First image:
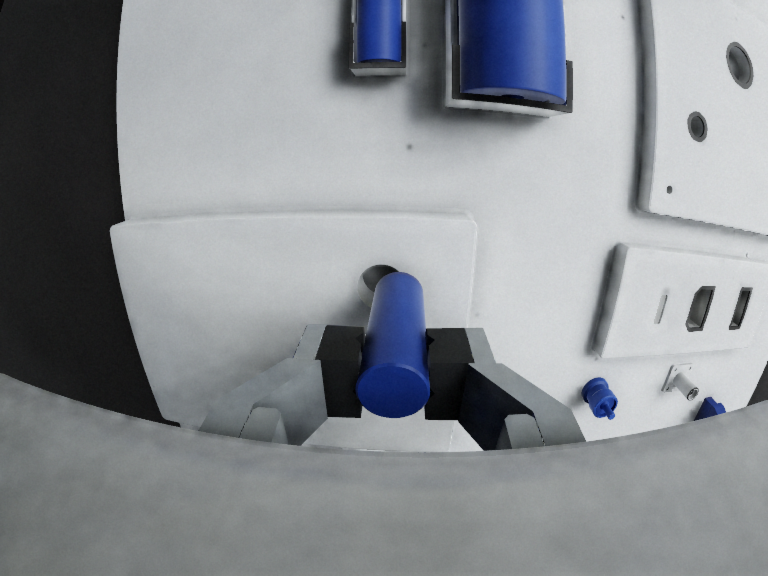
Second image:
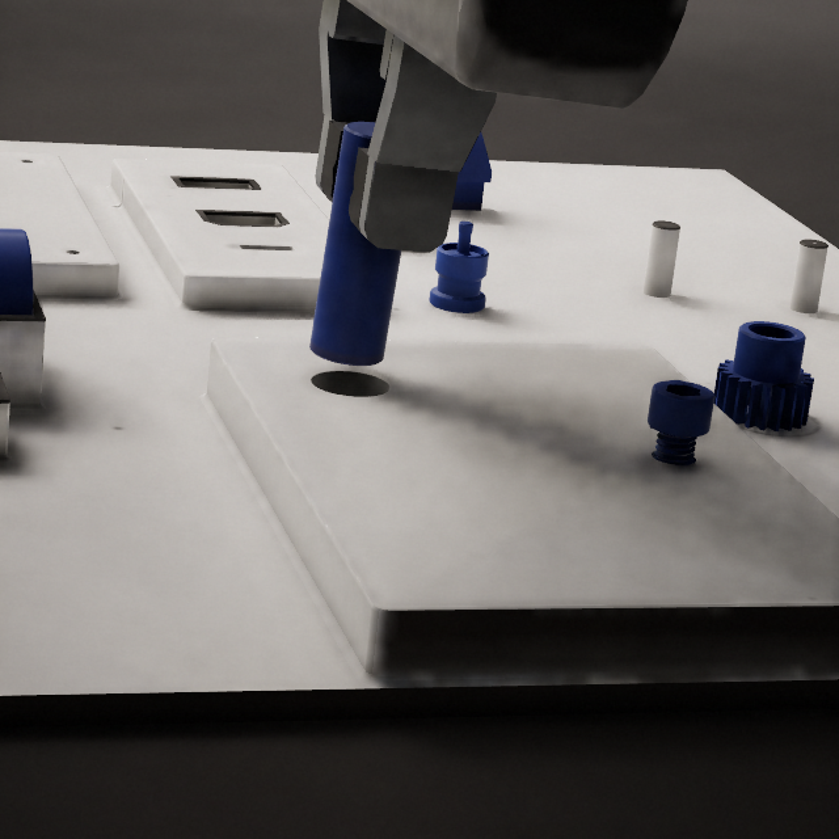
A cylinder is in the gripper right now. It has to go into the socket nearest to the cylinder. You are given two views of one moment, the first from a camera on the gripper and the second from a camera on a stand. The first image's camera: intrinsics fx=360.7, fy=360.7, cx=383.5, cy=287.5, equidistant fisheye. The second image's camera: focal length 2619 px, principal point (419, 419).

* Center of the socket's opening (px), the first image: (381, 287)
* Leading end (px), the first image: (399, 293)
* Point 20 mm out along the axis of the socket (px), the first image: (376, 312)
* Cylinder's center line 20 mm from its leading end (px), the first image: (397, 324)
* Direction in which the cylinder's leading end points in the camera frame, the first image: [0.06, -0.42, 0.90]
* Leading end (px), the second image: (346, 354)
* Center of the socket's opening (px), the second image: (350, 383)
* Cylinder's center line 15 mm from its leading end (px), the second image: (357, 288)
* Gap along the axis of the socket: 4.5 mm
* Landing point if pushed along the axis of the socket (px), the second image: (344, 374)
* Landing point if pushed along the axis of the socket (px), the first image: (399, 288)
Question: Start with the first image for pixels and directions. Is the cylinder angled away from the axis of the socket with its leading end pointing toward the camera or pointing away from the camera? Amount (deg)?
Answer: 3° toward
